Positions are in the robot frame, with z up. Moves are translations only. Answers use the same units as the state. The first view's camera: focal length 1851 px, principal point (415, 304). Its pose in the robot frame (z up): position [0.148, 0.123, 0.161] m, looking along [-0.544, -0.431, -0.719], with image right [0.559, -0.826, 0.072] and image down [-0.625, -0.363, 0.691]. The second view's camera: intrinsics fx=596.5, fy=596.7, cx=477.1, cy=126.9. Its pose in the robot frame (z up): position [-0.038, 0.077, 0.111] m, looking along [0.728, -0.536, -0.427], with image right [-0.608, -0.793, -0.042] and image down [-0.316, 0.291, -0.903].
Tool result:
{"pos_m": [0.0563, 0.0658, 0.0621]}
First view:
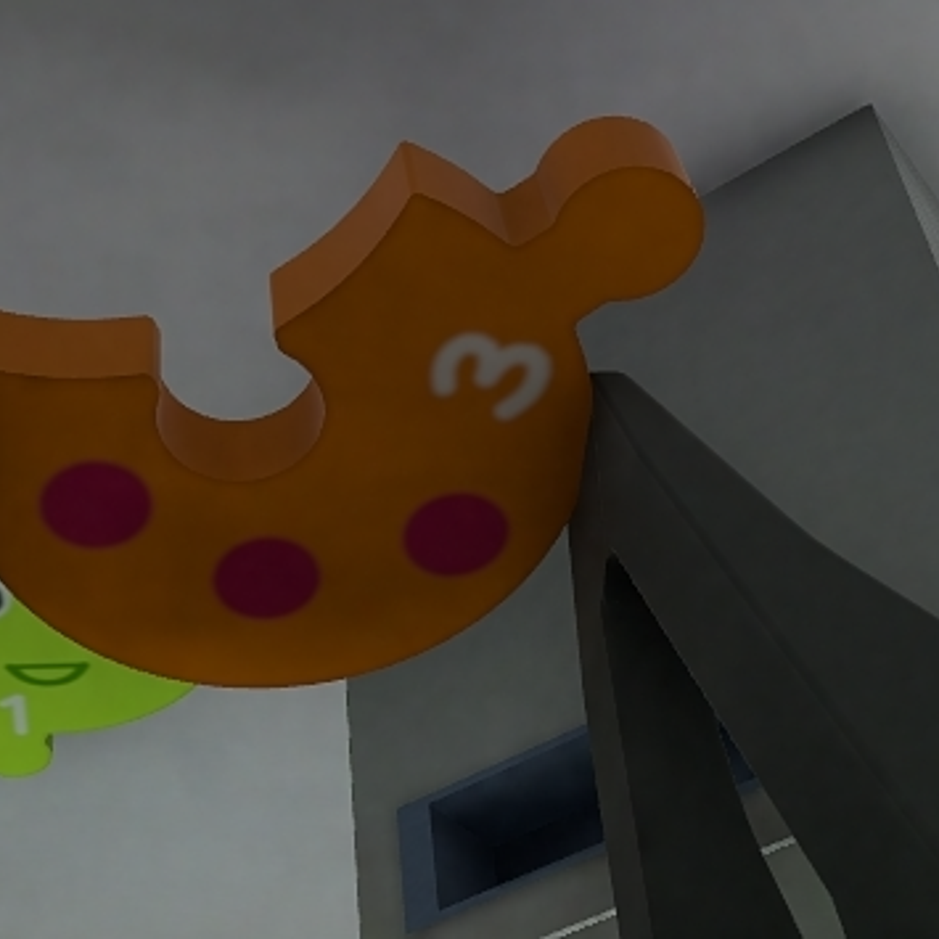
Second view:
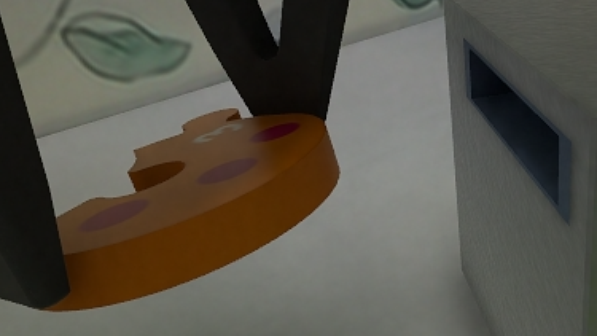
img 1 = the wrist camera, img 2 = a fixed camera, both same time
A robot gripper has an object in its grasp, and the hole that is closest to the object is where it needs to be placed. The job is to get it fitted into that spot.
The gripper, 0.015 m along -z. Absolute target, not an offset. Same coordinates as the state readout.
[0.0563, 0.0658, 0.0471]
